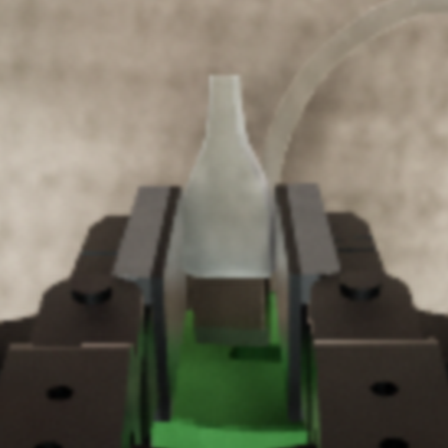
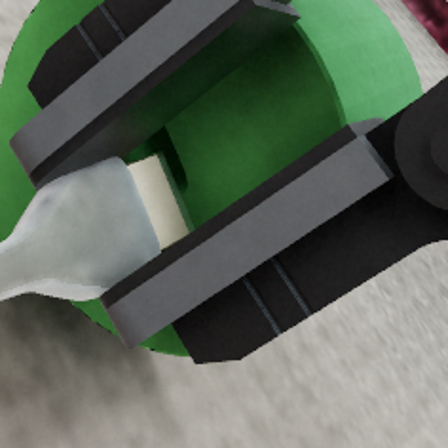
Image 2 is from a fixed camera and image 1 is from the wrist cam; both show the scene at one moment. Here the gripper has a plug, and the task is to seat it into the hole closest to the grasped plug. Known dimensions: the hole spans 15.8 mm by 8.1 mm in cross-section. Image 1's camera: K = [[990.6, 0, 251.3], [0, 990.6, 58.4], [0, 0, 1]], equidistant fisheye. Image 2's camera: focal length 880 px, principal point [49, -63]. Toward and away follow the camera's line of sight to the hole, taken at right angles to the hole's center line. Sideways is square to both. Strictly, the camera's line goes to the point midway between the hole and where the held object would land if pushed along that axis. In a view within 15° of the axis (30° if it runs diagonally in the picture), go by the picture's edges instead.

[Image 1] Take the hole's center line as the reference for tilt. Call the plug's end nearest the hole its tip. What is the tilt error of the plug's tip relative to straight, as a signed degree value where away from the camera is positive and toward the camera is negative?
-1.7°

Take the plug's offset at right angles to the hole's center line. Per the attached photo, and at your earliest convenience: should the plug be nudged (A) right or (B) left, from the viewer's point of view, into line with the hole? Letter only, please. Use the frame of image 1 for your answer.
A

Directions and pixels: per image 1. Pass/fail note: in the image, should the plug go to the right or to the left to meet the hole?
To the right

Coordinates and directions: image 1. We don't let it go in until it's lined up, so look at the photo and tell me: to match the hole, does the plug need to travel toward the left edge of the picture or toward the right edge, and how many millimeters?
Toward the right edge, 7 mm
